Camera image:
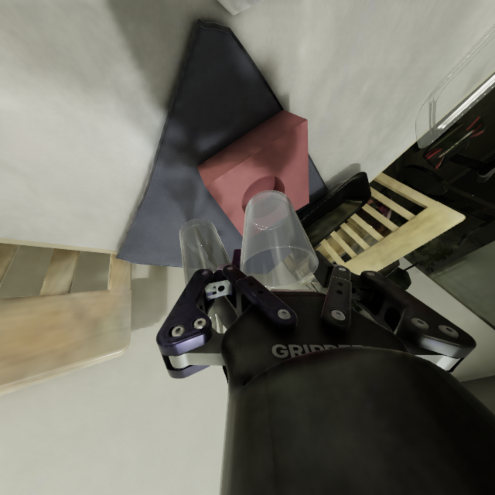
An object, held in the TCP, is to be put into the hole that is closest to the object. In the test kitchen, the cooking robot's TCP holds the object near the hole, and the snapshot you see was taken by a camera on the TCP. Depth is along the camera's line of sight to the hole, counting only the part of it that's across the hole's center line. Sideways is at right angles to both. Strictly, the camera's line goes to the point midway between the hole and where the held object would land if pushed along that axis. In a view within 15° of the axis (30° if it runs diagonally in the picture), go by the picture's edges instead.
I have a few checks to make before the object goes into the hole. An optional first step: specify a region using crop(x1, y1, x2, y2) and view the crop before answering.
crop(220, 120, 370, 270)
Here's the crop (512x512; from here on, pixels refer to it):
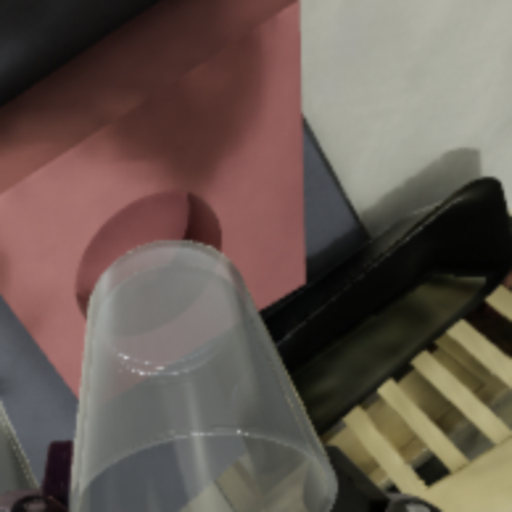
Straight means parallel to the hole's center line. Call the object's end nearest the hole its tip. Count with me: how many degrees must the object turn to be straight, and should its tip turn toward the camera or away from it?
15 degrees, toward the camera.
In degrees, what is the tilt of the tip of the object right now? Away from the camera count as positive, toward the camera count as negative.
+15°
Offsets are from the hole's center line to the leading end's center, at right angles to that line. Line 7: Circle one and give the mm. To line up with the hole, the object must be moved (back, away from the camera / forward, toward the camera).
Forward, toward the camera, 3.7 mm
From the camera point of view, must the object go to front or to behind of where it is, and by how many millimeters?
To front, 3.7 mm
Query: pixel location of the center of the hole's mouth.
(150, 271)
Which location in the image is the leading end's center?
(165, 310)
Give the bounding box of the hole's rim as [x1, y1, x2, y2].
[75, 191, 221, 336]
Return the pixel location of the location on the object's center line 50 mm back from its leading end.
(179, 396)
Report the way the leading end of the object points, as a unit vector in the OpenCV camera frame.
[-0.01, -0.76, 0.64]
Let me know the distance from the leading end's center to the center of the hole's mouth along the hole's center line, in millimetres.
19.2 mm
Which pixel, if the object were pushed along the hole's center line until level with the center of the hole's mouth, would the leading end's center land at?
(145, 283)
